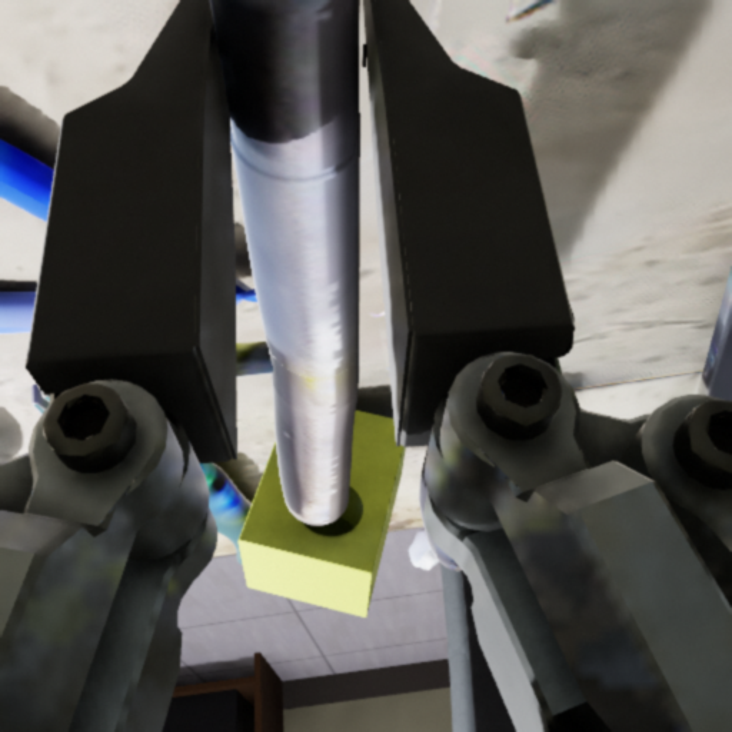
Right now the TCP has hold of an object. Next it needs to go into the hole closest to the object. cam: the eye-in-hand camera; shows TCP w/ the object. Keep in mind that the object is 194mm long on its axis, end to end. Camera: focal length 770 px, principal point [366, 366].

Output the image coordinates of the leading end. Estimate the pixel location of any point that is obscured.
[317, 495]
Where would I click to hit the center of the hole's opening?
[330, 506]
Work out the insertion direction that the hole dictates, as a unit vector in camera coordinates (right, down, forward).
[-0.04, 0.61, 0.79]
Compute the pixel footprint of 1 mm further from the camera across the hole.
2.9
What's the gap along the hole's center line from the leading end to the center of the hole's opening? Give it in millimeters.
17.5 mm
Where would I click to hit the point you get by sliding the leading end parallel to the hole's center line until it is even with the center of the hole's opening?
[317, 523]
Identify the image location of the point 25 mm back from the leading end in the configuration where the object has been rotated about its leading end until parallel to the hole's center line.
[316, 450]
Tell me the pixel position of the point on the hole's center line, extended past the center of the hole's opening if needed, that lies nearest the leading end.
[330, 478]
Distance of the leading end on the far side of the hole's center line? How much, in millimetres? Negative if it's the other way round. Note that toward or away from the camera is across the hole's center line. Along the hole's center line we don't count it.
-5.5
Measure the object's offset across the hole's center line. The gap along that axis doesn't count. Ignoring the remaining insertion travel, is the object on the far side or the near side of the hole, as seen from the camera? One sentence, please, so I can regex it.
It is on the near side.
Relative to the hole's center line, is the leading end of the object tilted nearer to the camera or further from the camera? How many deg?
8.8 degrees further
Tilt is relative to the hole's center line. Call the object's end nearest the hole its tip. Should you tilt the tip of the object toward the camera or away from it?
toward
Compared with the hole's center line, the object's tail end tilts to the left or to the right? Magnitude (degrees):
0.5 degrees left
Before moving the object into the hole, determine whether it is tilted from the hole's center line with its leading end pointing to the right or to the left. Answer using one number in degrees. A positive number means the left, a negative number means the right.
-0.5
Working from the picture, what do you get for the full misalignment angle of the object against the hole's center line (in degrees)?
8.8
